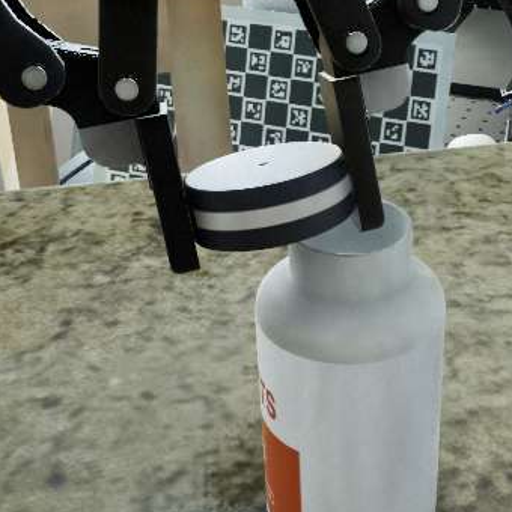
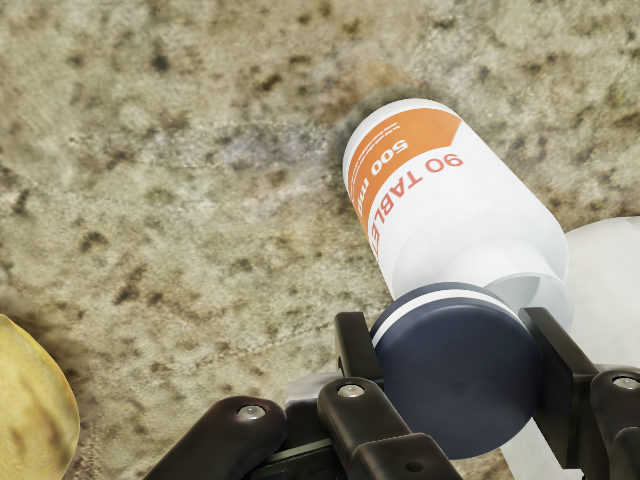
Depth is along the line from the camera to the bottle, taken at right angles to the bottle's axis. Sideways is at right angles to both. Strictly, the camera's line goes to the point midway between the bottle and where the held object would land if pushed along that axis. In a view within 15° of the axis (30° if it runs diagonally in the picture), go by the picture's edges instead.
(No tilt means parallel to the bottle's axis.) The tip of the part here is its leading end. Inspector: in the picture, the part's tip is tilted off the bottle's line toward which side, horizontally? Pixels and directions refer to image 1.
Right
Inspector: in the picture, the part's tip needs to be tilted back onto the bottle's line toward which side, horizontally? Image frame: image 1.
Left
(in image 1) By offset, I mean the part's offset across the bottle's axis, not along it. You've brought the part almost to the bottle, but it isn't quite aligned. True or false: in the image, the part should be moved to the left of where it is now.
False
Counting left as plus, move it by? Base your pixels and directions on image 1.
-19 mm
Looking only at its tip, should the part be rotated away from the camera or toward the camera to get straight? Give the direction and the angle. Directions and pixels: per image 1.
Away from the camera, 11°
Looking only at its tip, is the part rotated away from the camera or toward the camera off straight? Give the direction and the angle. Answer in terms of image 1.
Toward the camera, 11°
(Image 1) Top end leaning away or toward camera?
away
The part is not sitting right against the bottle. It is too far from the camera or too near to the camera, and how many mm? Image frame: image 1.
Too near to the camera, by 7 mm.
